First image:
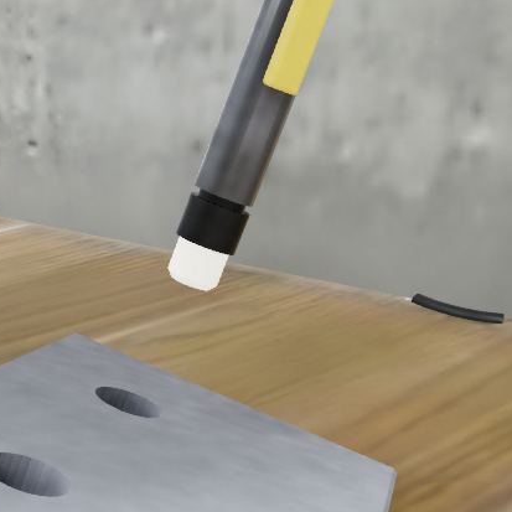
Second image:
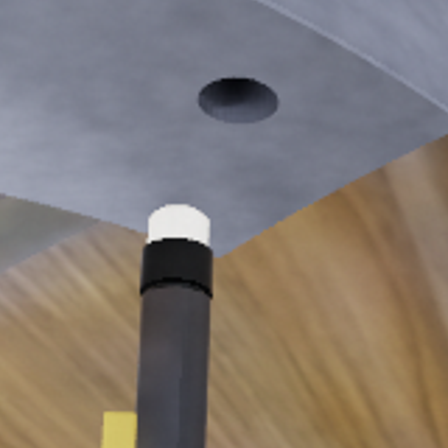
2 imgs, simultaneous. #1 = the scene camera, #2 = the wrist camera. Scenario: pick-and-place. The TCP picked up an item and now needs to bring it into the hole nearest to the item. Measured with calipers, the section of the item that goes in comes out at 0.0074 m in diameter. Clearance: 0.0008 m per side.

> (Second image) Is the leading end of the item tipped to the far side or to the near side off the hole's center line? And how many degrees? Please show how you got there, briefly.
Leading end at [179, 216]
20 mm back along its center line: [172, 379]
If it were straight, that would be at [171, 378]
The difference has a component of 1.1 px to the far side
At about 3.55 px/mm, that's 1.1 / 3.55 = 0.3 mm
Its back end leans asin(0.3 / 20) = 1° that way, so its leading end points to the near side
So: Near side, 1°

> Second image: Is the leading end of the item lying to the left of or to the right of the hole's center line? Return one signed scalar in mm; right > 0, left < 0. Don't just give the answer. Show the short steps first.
Leading end at [179, 216], hole at [238, 101]
Gap along the axis ≈ 18.2 mm
Pushed straight in, it lands at [184, 97]
Its miss has a component of 53.8 px left
Scale that way ≈ 8.99 px/mm
Offset = 53.8 / 8.99 = 6.0 mm
So: -6.0
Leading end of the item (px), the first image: [190, 282]
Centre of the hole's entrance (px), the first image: [128, 402]
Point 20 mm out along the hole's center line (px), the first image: [182, 255]
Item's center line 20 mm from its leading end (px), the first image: [252, 121]
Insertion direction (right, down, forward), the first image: [-0.34, 0.91, 0.25]
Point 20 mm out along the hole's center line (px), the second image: [236, 233]
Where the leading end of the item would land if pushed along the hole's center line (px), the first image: [139, 420]
